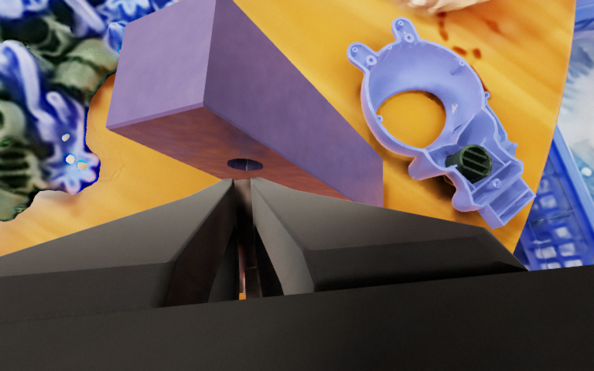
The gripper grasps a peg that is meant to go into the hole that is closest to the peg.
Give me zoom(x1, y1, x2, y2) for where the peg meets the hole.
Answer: zoom(160, 140, 340, 320)
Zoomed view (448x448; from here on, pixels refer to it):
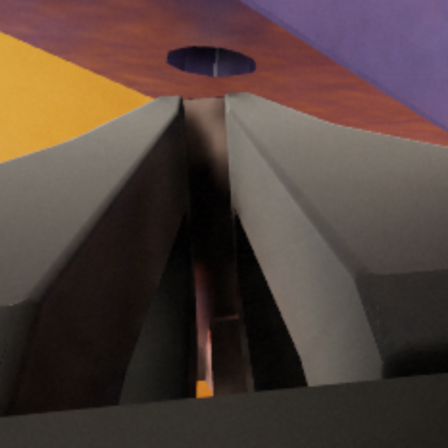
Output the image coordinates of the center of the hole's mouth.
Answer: (210, 62)
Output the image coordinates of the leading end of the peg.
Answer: (204, 98)
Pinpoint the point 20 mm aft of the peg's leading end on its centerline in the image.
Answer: (215, 279)
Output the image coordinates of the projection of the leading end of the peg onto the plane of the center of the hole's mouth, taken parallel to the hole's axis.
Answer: (207, 61)
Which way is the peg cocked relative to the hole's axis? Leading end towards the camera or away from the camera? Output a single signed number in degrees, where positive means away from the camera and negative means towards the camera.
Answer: -18
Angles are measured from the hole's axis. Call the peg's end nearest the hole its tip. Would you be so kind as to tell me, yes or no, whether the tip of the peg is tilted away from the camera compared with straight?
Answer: No
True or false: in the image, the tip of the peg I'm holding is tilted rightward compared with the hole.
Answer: False
